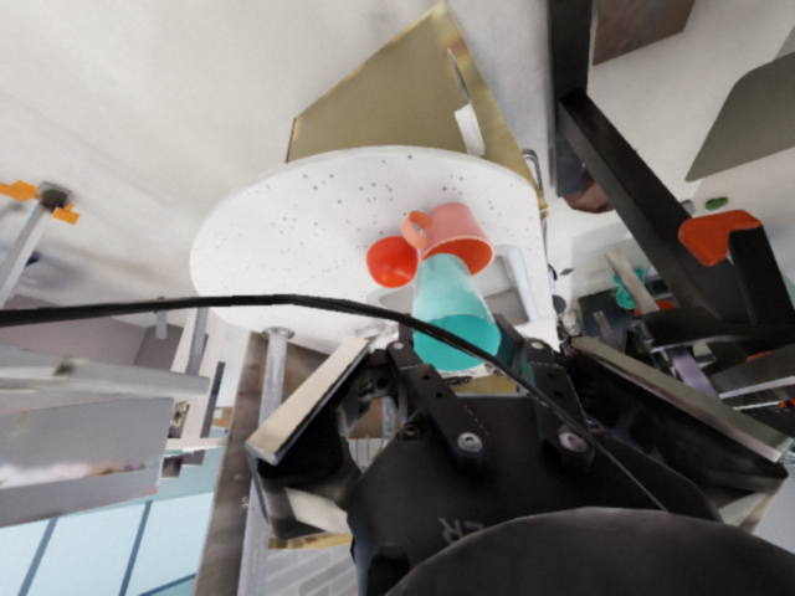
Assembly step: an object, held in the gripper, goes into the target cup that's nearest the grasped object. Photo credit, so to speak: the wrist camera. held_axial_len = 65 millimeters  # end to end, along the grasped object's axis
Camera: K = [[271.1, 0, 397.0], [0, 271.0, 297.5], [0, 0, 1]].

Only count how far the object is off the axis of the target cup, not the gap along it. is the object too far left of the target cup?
yes
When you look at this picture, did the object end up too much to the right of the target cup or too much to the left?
left
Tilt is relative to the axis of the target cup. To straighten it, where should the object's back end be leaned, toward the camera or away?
It should be leaned away from the camera.
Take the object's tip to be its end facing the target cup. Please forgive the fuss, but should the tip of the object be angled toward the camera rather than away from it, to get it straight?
Yes
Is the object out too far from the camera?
No
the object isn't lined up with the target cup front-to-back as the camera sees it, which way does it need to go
back, away from the camera
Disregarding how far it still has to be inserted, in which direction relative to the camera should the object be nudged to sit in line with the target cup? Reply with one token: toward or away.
away
